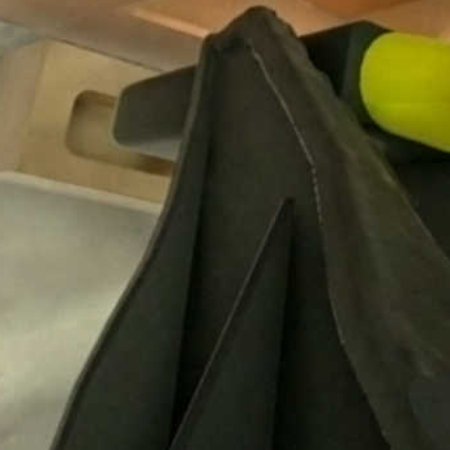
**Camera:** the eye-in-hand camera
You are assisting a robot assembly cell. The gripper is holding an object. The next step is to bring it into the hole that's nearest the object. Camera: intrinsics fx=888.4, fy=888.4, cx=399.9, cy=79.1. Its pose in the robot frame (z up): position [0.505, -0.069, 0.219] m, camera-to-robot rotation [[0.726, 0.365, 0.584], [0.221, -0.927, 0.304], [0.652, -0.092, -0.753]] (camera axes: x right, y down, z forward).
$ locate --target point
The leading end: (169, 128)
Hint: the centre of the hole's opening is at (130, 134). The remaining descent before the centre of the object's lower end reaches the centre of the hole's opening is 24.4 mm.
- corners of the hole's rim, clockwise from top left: (77, 85), (193, 119), (179, 180), (60, 152)
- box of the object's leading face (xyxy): [103, 81, 230, 172]
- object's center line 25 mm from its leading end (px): (235, 119)
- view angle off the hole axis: 24°
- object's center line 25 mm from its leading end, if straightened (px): (236, 121)
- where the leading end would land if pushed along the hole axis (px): (118, 134)
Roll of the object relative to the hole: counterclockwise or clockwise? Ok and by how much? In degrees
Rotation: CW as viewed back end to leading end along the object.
0°
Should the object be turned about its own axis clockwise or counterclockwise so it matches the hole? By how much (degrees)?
0°
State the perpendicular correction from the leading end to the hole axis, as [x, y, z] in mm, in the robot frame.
[2.6, 0.9, 0.0]
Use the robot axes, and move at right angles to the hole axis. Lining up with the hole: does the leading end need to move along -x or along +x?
+x
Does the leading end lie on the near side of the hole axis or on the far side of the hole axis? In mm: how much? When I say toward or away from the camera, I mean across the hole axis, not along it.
near side, 3 mm
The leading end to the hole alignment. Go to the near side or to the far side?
far side
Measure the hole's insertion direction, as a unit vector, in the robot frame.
[0.00, 0.00, -1.00]
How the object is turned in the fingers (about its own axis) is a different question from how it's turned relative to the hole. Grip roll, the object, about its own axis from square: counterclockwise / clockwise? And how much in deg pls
clockwise, 1°
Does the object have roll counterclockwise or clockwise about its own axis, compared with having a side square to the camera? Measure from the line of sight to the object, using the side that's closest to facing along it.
clockwise
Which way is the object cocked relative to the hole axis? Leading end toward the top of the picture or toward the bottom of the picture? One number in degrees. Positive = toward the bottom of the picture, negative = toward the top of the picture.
1
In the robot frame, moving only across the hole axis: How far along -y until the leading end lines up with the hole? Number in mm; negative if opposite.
-1
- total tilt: 1°
